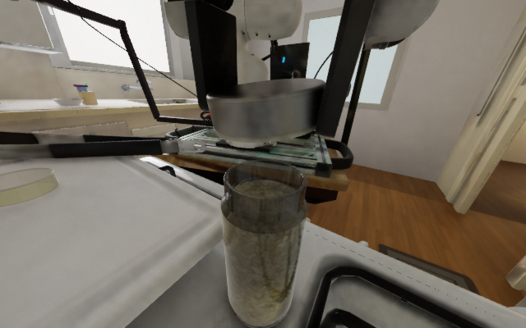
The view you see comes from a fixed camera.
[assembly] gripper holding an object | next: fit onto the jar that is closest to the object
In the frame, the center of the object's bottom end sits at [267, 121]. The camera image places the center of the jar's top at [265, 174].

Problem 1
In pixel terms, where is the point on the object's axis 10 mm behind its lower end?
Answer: [265, 96]
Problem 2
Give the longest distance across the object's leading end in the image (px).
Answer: 111
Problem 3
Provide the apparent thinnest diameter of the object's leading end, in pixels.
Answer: 35
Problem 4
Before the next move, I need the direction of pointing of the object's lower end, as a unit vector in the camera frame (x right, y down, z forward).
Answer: [0.10, 0.85, 0.52]
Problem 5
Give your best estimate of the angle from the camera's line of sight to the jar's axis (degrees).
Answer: 62
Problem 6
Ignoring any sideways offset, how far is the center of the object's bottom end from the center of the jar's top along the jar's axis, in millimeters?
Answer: 25 mm
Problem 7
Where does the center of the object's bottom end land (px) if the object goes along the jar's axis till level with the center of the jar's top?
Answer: [265, 172]
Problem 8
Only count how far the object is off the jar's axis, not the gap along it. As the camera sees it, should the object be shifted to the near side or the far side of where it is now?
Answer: the near side
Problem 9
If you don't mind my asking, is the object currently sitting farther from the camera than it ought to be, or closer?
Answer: farther
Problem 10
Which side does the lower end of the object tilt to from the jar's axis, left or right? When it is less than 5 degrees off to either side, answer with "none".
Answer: Right
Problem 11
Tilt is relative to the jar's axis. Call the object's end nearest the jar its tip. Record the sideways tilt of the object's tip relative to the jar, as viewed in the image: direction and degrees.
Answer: Right, 8°
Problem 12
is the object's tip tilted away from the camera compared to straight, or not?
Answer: yes
